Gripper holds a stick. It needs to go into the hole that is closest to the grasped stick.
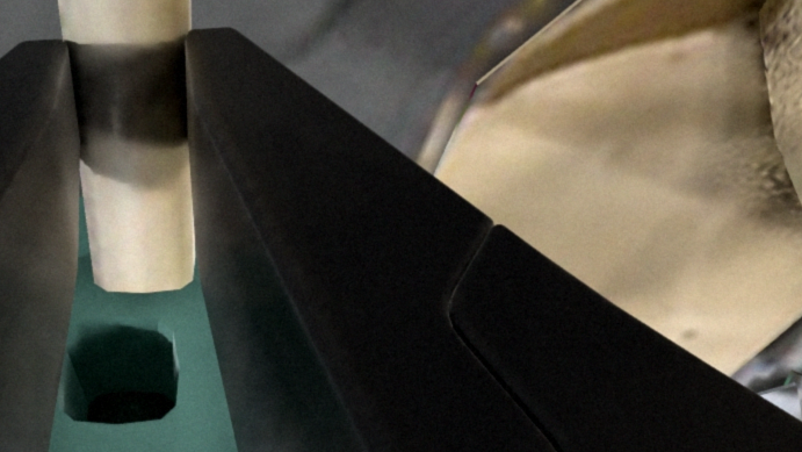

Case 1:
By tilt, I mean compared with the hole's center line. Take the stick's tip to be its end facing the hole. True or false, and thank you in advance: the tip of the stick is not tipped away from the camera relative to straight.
True
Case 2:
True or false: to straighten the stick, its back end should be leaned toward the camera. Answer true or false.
true
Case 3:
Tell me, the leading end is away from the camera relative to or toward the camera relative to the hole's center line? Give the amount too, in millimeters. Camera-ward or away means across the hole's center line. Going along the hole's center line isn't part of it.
Away, 9 mm
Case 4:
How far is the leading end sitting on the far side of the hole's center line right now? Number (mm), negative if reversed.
9
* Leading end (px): (143,266)
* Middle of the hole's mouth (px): (116,369)
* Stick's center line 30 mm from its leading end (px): (126,35)
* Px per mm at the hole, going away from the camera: 9.5
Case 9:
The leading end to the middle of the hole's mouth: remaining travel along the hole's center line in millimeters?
Can't tell exactly when looking along the axis: roughly 0 to 8 mm. A side view would settle it.
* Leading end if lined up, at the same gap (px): (113,355)
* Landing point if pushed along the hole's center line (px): (145,284)
